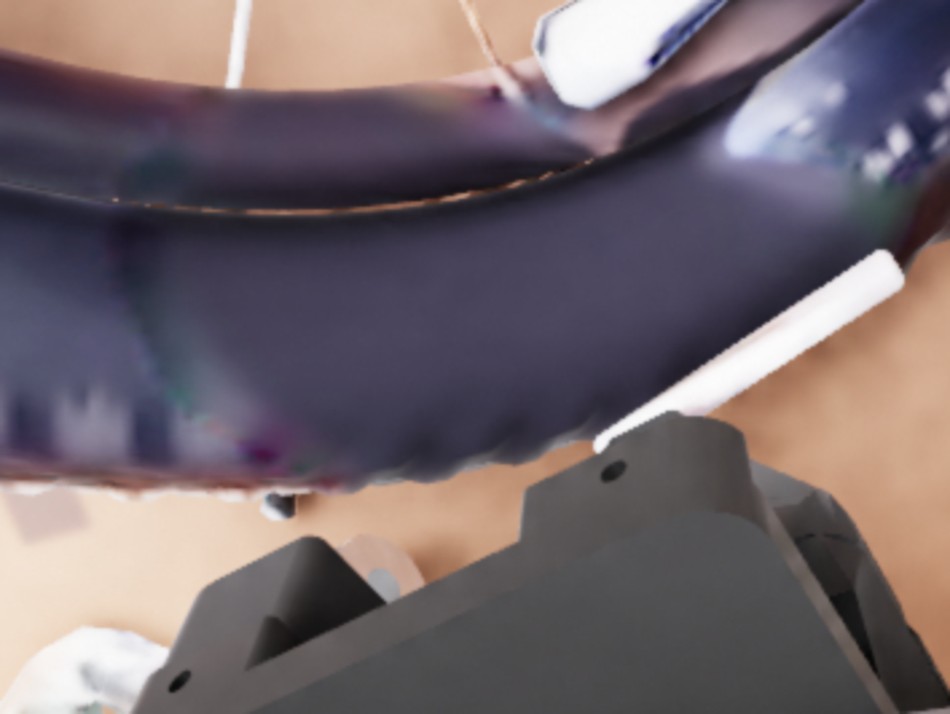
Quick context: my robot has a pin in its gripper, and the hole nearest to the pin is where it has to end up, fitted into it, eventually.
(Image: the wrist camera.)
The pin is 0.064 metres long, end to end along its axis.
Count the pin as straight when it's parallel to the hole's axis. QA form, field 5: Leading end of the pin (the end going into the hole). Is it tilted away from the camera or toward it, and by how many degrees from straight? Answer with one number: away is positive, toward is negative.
-4°
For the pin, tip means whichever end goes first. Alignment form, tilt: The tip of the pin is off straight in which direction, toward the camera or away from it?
The tip is off straight by 4° toward the camera.
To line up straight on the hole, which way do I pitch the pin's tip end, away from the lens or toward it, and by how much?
Away from the lens, 4°
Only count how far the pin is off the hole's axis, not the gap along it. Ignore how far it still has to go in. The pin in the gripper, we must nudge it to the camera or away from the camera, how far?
Away from the camera, 3 mm.
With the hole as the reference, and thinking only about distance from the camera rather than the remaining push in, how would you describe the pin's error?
Closer to the camera than the target
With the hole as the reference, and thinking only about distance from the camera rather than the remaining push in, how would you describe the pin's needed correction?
Further from the camera
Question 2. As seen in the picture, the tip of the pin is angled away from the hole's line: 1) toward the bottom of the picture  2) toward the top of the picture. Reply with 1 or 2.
1
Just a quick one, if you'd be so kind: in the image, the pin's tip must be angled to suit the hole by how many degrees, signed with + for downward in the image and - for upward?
-2°
